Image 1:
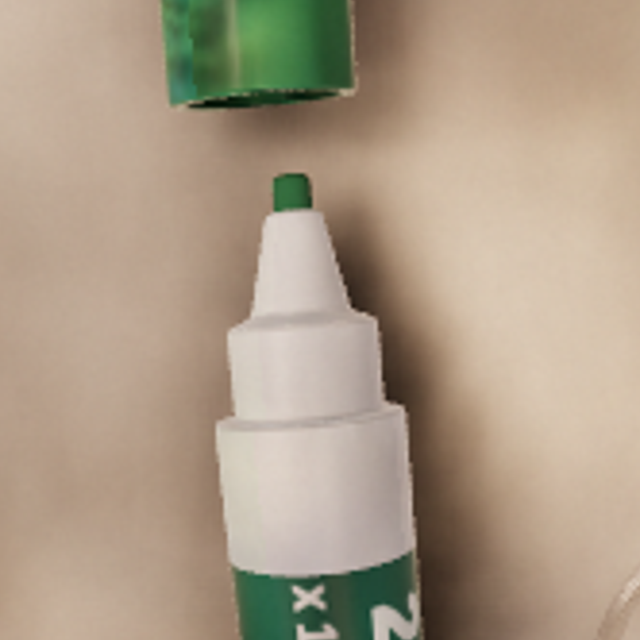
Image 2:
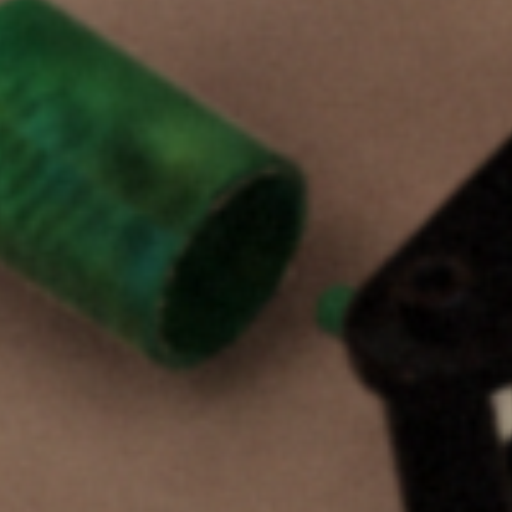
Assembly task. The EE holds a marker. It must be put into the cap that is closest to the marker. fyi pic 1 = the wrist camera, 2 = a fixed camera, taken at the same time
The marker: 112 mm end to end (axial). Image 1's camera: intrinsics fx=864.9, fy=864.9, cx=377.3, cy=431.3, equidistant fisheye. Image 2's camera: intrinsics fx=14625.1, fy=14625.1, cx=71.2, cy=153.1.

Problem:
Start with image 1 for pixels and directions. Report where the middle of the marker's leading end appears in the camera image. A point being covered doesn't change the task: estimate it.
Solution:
(290, 175)
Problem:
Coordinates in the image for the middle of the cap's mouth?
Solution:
(263, 100)
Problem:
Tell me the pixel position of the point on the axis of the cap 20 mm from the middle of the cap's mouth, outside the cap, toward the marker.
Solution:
(281, 315)
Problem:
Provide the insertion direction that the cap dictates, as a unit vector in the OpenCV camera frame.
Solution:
[-0.07, -0.95, -0.31]
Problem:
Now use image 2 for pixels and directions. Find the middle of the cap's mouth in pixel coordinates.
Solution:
(230, 266)
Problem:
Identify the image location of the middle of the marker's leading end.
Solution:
(327, 304)
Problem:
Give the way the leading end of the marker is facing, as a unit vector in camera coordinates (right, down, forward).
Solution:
[-0.73, -0.36, 0.58]
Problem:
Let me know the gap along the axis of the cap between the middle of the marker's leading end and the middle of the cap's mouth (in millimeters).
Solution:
7.1 mm
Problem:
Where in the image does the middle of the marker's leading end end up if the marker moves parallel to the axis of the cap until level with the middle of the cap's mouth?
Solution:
(248, 253)
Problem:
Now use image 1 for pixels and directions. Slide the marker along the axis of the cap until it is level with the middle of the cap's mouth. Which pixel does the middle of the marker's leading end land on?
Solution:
(284, 98)
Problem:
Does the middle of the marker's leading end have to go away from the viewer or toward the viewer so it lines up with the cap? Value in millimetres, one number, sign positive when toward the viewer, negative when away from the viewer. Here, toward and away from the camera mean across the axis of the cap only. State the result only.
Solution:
0.2
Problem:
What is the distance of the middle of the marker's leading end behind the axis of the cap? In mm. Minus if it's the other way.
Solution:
0.2
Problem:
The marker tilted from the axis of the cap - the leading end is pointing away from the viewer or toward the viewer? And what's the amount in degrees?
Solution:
Away, 10°
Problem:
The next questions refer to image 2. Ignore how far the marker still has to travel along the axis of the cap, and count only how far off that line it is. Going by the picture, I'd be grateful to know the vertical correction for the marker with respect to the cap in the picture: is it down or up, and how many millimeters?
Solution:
Down, 1.4 mm
